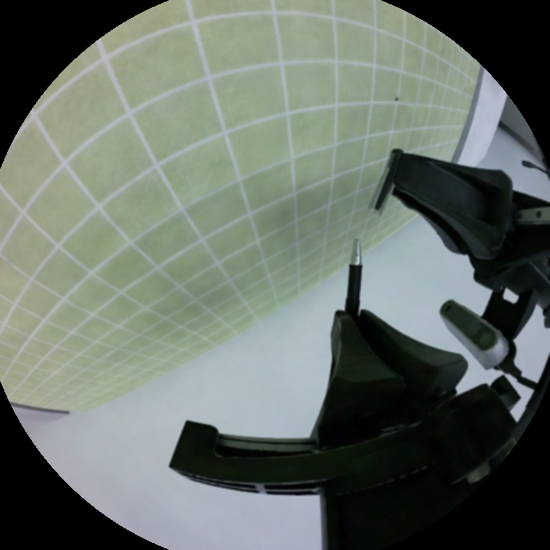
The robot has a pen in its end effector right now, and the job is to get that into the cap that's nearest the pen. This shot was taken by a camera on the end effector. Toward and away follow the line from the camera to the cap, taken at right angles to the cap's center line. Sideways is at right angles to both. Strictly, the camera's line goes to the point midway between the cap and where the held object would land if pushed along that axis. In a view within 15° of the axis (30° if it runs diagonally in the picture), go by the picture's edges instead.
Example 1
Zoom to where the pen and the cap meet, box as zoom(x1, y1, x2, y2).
zoom(270, 160, 400, 290)
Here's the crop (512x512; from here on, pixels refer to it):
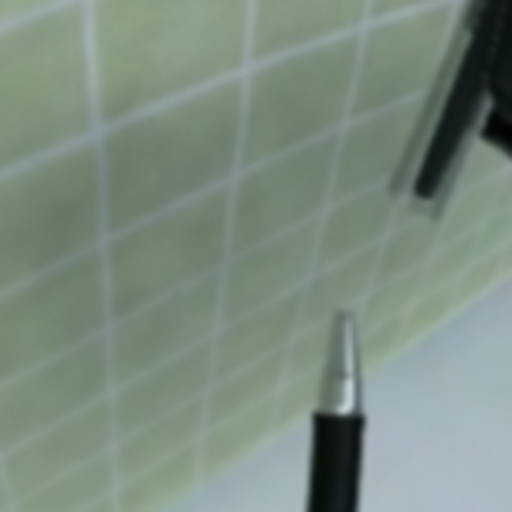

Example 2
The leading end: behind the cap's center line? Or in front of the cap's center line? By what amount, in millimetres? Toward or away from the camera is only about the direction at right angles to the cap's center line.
Hard to tell from this view: probably between 2.0 mm in front and 9.0 mm behind. I'd look again from closer, or from another side.
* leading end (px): (343, 310)

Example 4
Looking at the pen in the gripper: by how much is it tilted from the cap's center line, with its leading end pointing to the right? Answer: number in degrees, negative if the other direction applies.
-25

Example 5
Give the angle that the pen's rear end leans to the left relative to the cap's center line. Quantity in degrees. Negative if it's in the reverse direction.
-25
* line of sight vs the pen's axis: 87°
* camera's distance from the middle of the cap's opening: 12.4 cm
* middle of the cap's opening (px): (413, 205)

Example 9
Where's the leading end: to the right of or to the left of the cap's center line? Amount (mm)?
2.7 mm left
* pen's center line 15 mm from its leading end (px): (339, 410)
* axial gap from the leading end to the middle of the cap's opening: 19.0 mm
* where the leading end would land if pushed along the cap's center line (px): (395, 199)
